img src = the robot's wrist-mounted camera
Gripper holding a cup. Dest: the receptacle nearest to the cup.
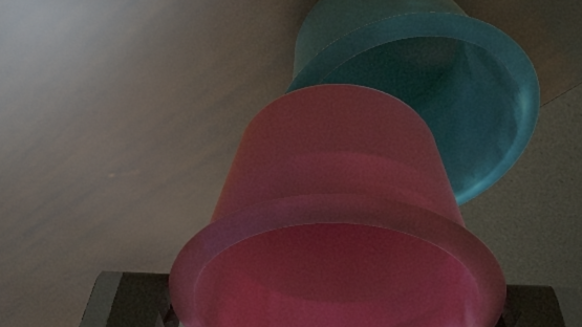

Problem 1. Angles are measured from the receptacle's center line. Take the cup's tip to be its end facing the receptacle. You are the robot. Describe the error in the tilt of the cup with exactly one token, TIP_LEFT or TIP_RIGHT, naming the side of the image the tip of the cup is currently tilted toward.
TIP_RIGHT
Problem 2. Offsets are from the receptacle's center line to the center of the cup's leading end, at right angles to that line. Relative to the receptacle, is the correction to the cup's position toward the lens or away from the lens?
Away from the lens
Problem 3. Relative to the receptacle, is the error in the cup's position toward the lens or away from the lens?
Toward the lens
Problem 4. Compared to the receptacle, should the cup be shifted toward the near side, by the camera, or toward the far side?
Toward the far side, 5.6 mm.
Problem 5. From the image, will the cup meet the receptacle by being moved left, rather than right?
No
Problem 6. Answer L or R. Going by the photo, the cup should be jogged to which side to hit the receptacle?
R
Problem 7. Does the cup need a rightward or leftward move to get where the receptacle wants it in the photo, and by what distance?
Rightward, 20.3 mm
